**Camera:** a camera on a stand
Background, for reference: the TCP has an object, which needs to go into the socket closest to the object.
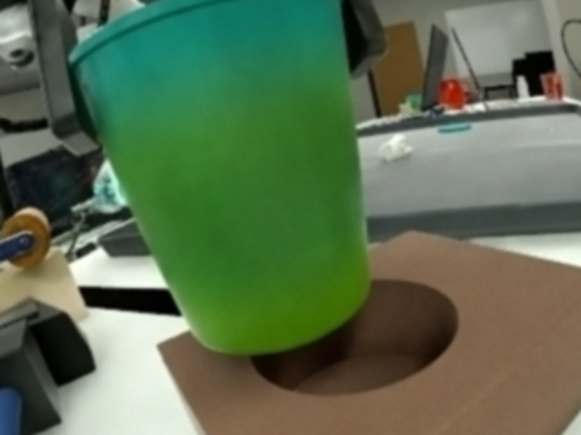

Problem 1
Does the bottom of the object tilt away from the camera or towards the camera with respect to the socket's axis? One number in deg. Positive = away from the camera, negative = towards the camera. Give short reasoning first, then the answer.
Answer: If it were straight, the object would be seen about 66° from end-on
It's seen about 62° from end-on
Its top leans 66 - 62 = 4° towards the camera, so its bottom points away from the camera
Answer: 4
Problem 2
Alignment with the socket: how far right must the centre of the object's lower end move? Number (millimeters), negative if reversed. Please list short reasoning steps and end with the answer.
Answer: Bottom at [279, 301], socket at [352, 326]
Gap along the axis ≈ 9.2 mm
Pushed straight in, it lands at [287, 329]
Its miss has a component of 63.7 px left
Scale that way ≈ 3.55 px/mm
Offset = 63.7 / 3.55 = 17.9 mm
Answer: 17.9
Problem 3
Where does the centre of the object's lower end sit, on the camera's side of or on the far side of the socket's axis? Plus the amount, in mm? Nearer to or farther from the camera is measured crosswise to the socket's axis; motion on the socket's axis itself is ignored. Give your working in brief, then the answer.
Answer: Bottom at [279, 301], socket at [352, 326]
Gap along the axis ≈ 9.2 mm
Pushed straight in, it lands at [287, 329]
Its miss has a component of 12.9 px away from the camera
Scale that way ≈ 1.72 px/mm
Offset = 12.9 / 1.72 = 7.5 mm
Answer: far side, 7.5 mm
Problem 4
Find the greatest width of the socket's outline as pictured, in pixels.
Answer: 212 px
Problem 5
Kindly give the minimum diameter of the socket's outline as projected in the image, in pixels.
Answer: 109 px
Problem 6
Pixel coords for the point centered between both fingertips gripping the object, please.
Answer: [234, 121]
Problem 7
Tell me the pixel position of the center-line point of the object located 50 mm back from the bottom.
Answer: [230, 125]
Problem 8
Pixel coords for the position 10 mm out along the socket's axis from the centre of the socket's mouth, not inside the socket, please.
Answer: [345, 294]
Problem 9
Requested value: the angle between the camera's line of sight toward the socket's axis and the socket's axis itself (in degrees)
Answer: 60 degrees
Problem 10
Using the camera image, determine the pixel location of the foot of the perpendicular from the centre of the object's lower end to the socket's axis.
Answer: [346, 297]
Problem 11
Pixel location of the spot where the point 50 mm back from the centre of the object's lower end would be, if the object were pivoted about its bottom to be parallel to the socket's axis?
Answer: [232, 124]
